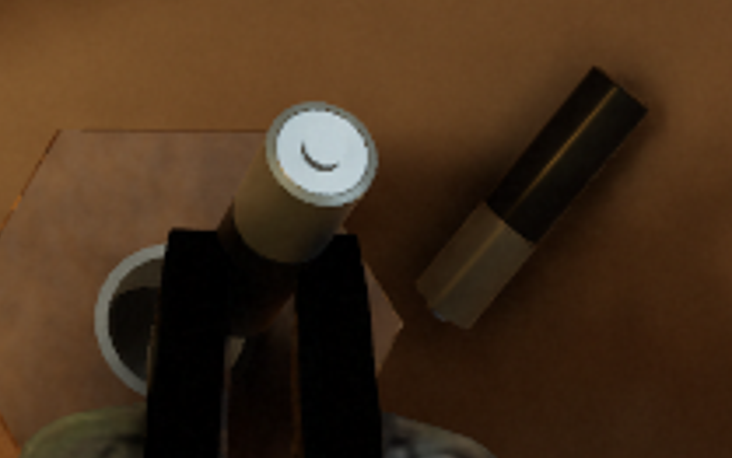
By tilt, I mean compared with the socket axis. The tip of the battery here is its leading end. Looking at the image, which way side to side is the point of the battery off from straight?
Left

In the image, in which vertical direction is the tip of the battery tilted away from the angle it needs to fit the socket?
Down

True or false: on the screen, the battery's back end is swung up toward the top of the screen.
True

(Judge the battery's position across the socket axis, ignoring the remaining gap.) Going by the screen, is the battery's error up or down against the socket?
The error is up on the screen.

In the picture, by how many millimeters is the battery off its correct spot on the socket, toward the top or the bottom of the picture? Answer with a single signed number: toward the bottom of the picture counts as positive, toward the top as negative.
-3.1 mm

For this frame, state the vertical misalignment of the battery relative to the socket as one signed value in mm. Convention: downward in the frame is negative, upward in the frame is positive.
+3.1 mm

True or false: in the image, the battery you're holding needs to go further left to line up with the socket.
True

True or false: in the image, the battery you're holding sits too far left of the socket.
False
